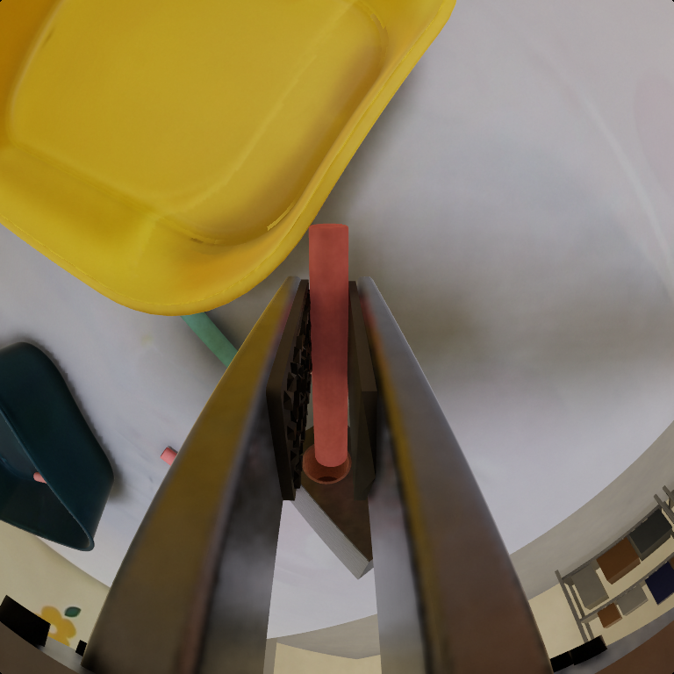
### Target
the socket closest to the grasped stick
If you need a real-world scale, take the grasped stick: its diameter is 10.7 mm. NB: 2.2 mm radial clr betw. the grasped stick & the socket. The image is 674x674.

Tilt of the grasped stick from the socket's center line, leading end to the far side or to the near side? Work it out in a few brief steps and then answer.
If it were straight, the grasped stick would be seen about 29° from end-on
It's seen about 43° from end-on
Its rear end leans 43 - 29 = 14° to the far side, so its leading end points to the near side
=> Near side
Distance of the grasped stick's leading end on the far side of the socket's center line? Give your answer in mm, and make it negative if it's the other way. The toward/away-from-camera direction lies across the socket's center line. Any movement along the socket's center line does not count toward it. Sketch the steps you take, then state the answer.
Leading end at (331, 455), socket at (326, 461)
Gap along the axis ≈ 2.9 mm
Pushed straight in, it lands at (331, 459)
Its miss has a component of 1.9 px to the far side
Scale that way ≈ 2.53 px/mm
Offset = 1.9 / 2.53 = 0.8 mm
=> 0.8
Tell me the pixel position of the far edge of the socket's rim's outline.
(326, 443)
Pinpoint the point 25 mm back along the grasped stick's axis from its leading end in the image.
(330, 396)
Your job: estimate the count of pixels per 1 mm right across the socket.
2.9
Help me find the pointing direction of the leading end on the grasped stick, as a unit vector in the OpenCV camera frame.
[0.00, 0.90, 0.44]
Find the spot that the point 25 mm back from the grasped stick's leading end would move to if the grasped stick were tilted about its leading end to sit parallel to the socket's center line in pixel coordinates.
(331, 412)
